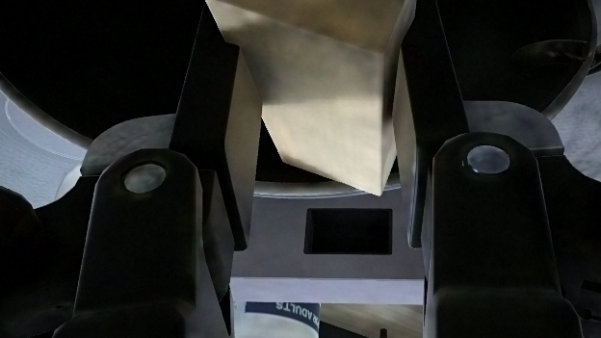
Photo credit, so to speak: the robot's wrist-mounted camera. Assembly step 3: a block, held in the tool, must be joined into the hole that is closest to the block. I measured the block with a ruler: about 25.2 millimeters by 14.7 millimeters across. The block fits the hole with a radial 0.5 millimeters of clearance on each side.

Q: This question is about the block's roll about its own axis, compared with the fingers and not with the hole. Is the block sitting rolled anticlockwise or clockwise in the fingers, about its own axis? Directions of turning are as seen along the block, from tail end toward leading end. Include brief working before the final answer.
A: Across its leading end, its midline runs from [293, 135] to [391, 169]
Square in the fingers, that would run from [289, 154] to [394, 148]
So it's rolled about 23° clockwise
Answer: clockwise
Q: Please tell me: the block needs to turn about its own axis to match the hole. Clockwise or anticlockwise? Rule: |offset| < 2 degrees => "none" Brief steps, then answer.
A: Across its leading end, its midline runs from [293, 135] to [391, 169]
Matched to the hole, that would run from [289, 151] to [394, 152]
So it's rolled about 19° clockwise
Answer: anticlockwise
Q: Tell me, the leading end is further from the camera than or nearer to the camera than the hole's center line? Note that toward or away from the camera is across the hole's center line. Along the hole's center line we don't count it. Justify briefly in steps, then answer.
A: Leading end at [341, 151], hole at [348, 230]
Gap along the axis ≈ 62.4 mm
Pushed straight in, it lands at [355, 263]
Its miss has a component of 32.6 px nearer to the camera
Scale that way ≈ 2.75 px/mm
Offset = 32.6 / 2.75 = 11.9 mm
Answer: nearer
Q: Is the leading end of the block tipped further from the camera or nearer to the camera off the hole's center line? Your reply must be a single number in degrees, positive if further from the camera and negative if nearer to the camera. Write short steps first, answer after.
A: If it were straight, the block would be seen about 35° from end-on
It's seen about 18° from end-on
Its tail end leans 35 - 18 = 17° nearer to the camera, so its leading end points further from the camera
Answer: 17
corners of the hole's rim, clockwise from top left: [310, 210], [388, 210], [388, 252], [307, 252]
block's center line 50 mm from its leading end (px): [325, 60]
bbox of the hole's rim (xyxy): [307, 210, 388, 252]
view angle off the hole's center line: 28 degrees
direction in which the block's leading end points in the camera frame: [0.07, 0.22, 0.97]
